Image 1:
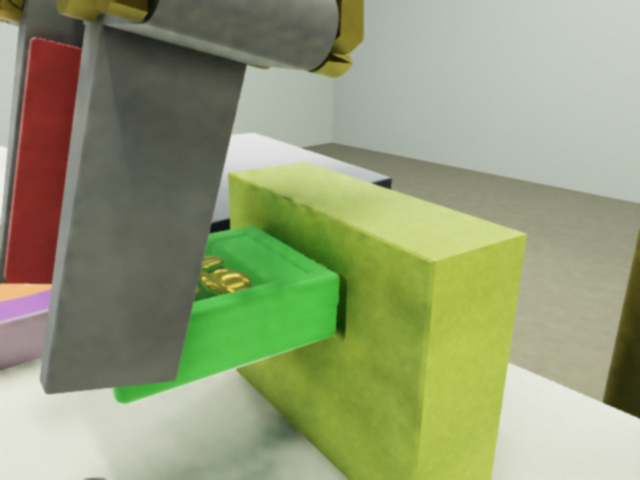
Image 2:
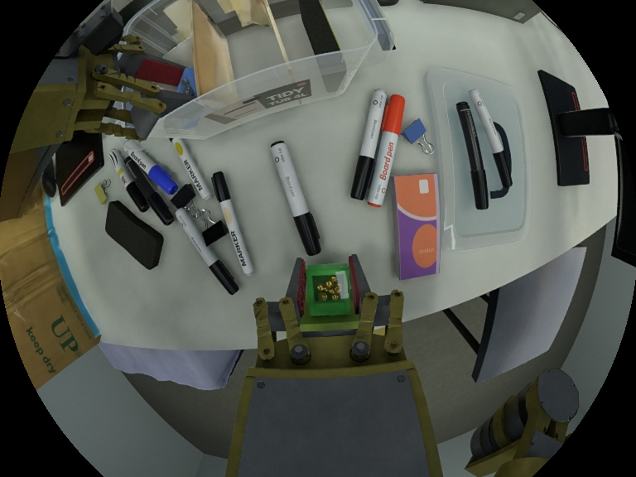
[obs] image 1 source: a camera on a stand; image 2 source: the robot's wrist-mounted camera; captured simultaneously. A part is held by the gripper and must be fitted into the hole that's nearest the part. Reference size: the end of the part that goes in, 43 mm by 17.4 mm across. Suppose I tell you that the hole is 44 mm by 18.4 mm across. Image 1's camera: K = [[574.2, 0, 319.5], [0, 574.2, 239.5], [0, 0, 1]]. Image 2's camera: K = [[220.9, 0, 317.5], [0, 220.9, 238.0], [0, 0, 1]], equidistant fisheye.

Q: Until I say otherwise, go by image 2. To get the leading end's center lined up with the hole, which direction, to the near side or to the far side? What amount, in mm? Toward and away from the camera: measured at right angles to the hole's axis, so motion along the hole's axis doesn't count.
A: far side, 2.3 mm

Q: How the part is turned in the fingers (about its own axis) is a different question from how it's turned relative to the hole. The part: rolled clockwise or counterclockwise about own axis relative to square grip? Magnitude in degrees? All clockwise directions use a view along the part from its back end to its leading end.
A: clockwise, 1°

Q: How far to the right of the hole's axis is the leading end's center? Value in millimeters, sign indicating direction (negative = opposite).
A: -0.3

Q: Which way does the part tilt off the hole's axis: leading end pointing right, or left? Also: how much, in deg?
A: left, 1°
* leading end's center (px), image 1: (293, 275)
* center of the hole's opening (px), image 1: (296, 281)
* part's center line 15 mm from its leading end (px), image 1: (244, 287)
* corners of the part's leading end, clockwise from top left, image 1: (255, 223), (342, 274), (340, 336), (256, 275)
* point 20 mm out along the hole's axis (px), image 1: (230, 299)
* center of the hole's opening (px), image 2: (330, 311)
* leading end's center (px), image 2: (329, 311)
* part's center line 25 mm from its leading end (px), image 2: (328, 292)
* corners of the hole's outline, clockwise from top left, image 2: (310, 307), (349, 305), (350, 314), (309, 317)
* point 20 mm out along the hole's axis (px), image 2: (329, 295)
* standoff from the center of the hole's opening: 0.9 mm
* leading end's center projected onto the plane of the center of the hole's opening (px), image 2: (330, 312)
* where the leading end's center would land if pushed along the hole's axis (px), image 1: (296, 274)

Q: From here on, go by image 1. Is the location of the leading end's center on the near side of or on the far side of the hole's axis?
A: near side

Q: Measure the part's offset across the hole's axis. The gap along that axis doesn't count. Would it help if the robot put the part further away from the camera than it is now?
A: Yes
